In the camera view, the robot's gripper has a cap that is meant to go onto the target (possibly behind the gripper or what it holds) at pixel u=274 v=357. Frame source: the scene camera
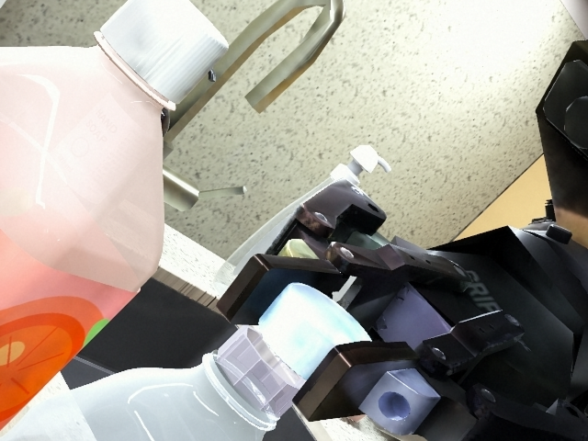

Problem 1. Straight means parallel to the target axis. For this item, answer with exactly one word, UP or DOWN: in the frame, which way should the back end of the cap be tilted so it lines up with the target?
DOWN
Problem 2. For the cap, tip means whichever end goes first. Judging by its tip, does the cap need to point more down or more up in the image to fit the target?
up
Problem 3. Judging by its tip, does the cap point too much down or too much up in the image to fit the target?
down
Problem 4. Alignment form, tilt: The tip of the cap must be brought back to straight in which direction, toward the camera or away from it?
The tip must be brought back 7° toward the camera.
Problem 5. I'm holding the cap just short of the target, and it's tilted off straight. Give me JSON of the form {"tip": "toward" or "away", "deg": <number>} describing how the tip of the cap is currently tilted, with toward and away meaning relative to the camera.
{"tip": "away", "deg": 7}
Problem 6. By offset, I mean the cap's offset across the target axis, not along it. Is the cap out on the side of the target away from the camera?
No
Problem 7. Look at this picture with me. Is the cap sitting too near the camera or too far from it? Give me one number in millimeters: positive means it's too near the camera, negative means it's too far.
+4 mm
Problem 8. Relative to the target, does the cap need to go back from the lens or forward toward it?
Back from the lens, 4 mm.
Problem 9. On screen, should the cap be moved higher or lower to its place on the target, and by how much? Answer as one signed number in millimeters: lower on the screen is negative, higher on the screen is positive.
+5 mm
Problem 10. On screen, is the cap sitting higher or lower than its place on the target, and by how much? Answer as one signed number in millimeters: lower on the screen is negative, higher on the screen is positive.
-5 mm
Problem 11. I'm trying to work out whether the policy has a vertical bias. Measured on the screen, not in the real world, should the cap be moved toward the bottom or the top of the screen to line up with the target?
Top
